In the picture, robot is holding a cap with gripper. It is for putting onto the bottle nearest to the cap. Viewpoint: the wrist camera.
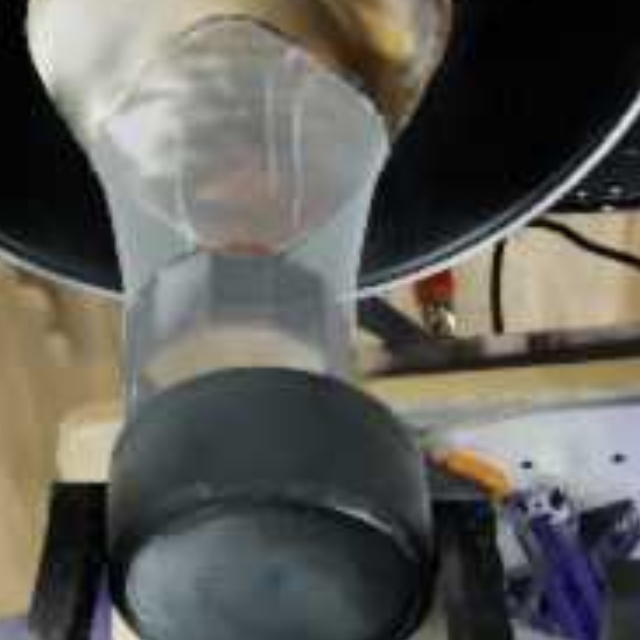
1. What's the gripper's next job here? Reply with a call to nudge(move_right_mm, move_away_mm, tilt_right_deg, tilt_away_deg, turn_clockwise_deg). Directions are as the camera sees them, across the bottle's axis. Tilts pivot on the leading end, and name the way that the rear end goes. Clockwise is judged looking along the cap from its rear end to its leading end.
nudge(-3.9, 20.1, 0, -1, 0)
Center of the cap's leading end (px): [267, 475]
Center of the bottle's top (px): [238, 408]
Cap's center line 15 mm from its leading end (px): [270, 568]
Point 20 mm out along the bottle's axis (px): [238, 510]
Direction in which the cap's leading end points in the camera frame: [-0.01, -0.76, 0.64]
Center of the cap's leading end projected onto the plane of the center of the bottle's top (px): [263, 304]
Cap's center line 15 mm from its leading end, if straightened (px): [270, 567]
